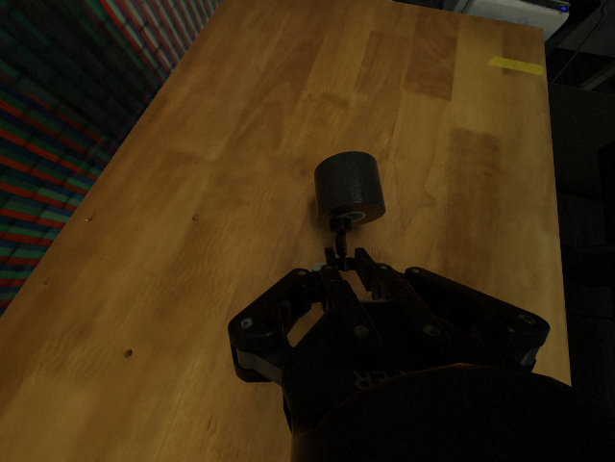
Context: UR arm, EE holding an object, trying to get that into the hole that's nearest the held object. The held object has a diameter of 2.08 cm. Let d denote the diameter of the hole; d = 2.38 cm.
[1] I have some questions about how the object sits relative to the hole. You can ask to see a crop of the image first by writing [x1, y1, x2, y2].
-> [280, 180, 380, 280]
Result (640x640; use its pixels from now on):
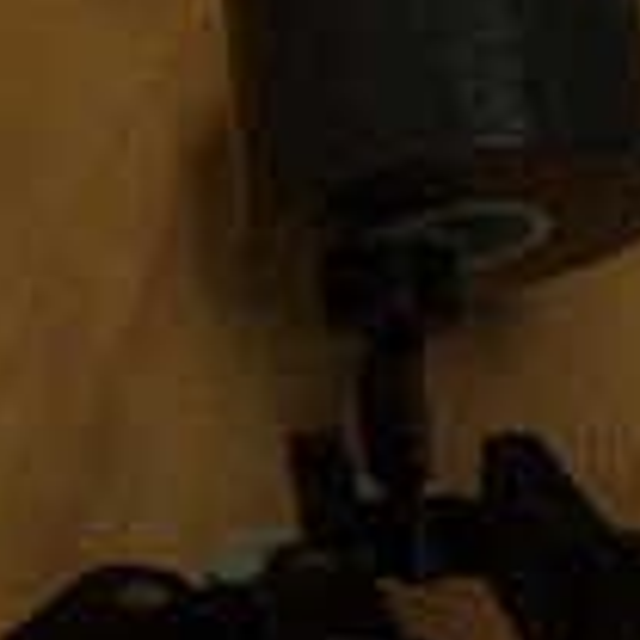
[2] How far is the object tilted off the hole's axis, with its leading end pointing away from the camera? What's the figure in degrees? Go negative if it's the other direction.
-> 1
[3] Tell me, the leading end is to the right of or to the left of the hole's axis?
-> Left
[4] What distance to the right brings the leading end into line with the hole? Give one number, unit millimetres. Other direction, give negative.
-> 10.4
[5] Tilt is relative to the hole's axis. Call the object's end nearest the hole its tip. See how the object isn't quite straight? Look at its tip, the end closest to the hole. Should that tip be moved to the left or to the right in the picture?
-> Left
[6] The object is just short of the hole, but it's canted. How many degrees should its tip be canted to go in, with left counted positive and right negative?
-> +2°
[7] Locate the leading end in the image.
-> (387, 259)
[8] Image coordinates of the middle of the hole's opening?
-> (453, 239)
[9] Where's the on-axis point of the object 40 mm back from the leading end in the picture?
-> (408, 521)
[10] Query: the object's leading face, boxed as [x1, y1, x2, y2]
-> [319, 236, 455, 281]
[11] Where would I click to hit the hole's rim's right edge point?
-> (533, 229)
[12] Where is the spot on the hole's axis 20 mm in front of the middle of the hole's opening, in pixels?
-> (470, 365)
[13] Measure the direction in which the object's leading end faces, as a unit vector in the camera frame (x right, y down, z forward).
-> [-0.03, -0.96, 0.28]
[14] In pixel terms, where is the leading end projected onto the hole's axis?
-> (455, 255)
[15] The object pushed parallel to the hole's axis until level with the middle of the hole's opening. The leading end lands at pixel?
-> (385, 244)
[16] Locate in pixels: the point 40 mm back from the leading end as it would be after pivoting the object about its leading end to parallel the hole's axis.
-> (417, 521)
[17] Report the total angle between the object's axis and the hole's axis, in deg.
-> 2°
